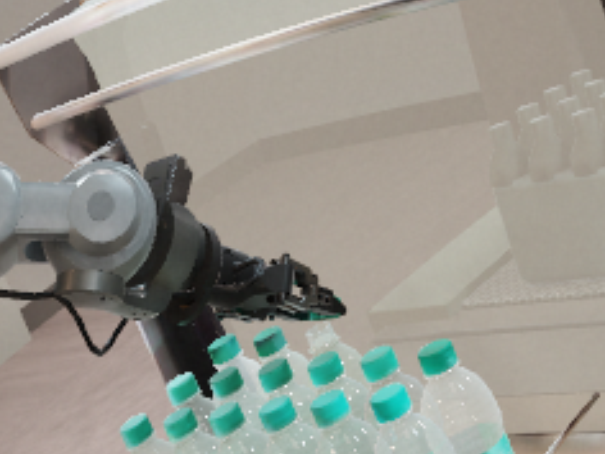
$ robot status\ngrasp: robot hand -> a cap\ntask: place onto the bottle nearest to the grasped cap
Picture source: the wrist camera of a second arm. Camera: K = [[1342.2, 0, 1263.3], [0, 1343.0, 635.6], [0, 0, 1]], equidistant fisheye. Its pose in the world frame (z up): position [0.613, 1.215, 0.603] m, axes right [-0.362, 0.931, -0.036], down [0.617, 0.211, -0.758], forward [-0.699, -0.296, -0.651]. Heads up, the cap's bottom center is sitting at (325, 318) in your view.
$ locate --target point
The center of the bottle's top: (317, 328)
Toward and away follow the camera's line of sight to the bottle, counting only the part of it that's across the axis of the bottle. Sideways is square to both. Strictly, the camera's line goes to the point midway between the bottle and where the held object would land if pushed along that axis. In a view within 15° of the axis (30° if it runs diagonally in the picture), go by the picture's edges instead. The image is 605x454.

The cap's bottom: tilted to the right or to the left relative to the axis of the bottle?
Left
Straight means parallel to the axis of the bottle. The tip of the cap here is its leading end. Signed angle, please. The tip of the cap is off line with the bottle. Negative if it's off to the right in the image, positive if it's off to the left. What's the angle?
19.6°
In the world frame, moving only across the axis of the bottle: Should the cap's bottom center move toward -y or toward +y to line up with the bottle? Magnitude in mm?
Unclear from this view: probably between 23.0 mm -y and 2.0 mm -y. I'd look again from closer, or from another side.
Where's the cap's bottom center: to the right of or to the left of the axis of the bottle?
Right
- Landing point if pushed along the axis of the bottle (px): (328, 326)
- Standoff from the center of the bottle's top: 8.7 mm
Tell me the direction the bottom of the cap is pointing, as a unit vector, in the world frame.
[0.47, 0.20, -0.86]
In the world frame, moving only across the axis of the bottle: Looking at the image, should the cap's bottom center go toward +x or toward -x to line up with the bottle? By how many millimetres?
Hard to tell from this view: somewhere between 5.0 mm -x and 7.0 mm +x. I'd look again from closer, or from another side.
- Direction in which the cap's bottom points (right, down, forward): [0.05, 0.98, 0.18]
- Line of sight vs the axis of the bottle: 72.6°
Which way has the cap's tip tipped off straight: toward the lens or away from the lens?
Toward the lens, by 23.9°.
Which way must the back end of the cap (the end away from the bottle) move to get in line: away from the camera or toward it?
Toward it
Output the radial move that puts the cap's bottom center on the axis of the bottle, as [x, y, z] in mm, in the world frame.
[4.9, -12.6, 0.0]
